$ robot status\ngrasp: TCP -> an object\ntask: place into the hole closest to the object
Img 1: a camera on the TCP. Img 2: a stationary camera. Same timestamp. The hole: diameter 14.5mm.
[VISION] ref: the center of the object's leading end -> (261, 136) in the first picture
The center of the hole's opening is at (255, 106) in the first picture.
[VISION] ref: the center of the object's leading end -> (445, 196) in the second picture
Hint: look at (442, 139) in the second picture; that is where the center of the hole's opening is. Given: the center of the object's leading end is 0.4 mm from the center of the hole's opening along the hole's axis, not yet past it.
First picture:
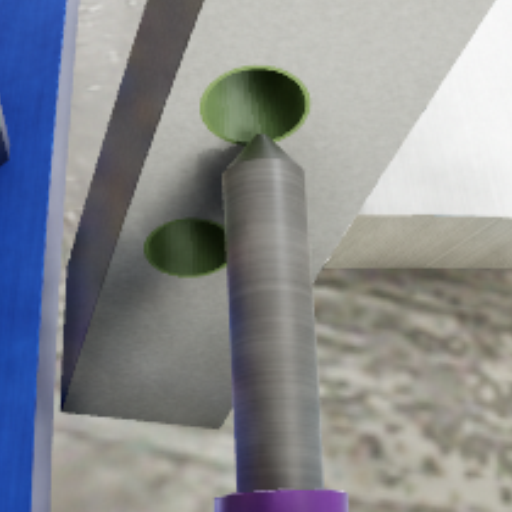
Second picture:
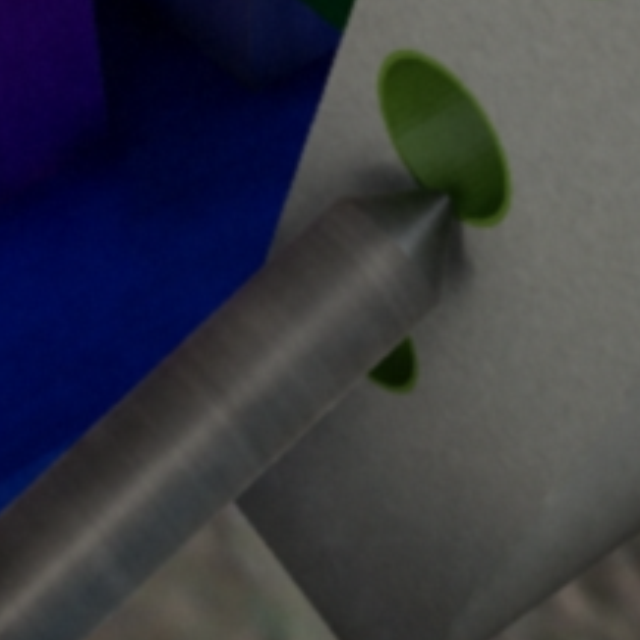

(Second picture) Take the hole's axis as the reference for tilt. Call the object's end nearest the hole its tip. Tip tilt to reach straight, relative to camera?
17° away from the camera.

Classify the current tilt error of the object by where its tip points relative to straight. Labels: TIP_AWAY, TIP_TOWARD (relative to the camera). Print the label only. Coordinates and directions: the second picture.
TIP_TOWARD

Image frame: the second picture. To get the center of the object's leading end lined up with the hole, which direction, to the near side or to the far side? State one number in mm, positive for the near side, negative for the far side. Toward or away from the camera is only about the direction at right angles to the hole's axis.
4.1

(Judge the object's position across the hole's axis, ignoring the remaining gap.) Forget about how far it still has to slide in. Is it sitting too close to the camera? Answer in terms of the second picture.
No

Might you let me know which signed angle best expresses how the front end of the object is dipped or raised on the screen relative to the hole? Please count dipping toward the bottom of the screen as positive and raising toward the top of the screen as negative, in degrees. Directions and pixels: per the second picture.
-11°

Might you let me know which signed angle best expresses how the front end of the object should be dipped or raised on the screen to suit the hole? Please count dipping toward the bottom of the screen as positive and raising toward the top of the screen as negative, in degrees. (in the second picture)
+11°

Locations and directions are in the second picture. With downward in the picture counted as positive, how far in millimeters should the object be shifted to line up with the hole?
-4.0 mm

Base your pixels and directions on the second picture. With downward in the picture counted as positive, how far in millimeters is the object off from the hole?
+4.0 mm
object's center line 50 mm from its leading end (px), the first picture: (279, 472)
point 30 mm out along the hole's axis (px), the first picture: (272, 266)
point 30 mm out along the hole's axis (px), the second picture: (138, 325)
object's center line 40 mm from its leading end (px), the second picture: (84, 536)
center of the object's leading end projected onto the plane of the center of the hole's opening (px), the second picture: (448, 194)
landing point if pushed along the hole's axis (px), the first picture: (260, 134)

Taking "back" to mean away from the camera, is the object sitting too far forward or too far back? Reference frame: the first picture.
too far back

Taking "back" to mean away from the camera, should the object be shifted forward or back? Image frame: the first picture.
forward
